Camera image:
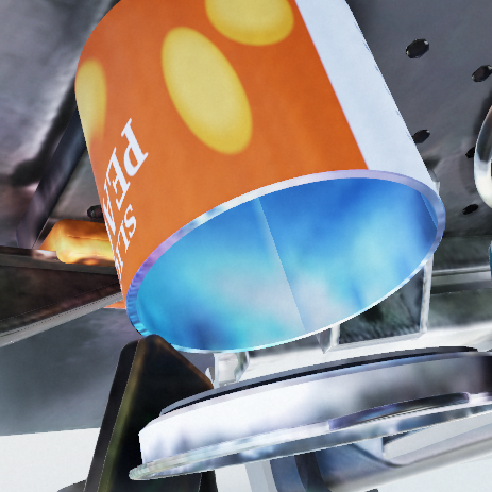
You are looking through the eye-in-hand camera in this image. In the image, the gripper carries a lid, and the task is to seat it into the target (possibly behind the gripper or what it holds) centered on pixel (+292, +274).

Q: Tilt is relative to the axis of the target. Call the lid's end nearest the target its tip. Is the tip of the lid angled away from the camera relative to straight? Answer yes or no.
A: no
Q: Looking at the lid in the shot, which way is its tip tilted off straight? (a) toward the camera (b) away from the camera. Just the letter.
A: a
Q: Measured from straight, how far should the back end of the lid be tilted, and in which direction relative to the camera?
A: 11.5°, toward the camera
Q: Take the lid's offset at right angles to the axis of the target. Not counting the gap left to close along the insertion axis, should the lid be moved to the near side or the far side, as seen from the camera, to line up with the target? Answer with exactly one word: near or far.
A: far
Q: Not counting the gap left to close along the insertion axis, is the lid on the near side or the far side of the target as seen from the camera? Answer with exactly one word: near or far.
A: near
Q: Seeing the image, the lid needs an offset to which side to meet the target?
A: The right
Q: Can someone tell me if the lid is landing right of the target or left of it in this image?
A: It's landing left of it.
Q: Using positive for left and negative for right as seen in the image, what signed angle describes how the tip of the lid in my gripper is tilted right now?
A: -7.4°
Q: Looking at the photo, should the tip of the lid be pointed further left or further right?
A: It should be pointed further left.
